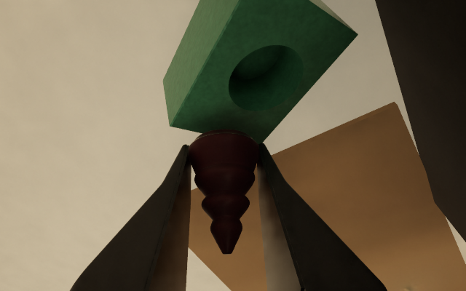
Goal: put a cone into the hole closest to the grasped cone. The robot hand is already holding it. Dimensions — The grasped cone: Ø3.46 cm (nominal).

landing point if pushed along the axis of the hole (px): (219, 127)
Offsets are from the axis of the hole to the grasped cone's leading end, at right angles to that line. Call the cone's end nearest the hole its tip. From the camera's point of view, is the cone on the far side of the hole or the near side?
The far side
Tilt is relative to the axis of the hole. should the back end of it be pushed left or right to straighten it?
right
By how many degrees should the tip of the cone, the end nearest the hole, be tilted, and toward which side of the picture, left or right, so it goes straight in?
15° to the left
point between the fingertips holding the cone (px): (225, 153)
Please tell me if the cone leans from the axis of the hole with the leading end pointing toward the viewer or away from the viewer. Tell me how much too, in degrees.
toward, 8°
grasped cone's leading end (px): (223, 141)
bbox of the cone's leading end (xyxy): [193, 126, 253, 154]
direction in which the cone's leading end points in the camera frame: [-0.04, -0.89, 0.46]
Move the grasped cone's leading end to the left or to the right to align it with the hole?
right
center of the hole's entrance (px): (266, 81)
